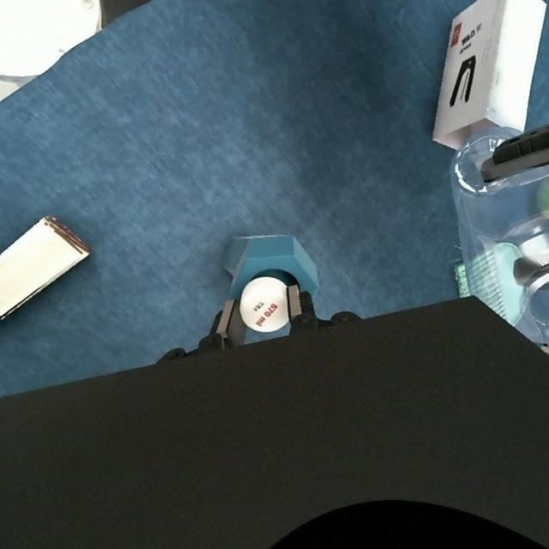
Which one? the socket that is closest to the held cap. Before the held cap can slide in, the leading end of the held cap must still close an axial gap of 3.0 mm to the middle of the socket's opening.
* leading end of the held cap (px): (266, 298)
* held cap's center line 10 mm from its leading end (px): (265, 306)
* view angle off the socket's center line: 37°
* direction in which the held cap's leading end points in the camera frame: [0.01, -0.45, 0.89]
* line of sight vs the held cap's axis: 31°
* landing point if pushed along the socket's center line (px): (266, 295)
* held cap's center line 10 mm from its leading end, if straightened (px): (265, 307)
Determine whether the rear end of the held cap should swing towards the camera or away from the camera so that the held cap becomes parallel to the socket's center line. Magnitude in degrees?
8° away
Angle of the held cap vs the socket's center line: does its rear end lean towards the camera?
yes
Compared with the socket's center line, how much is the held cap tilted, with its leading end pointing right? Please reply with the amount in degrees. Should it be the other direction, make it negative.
0
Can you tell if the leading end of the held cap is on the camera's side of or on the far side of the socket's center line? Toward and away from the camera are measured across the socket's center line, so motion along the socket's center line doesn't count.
far side
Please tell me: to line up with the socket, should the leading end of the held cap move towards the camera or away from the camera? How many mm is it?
4.5 mm towards
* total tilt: 8°
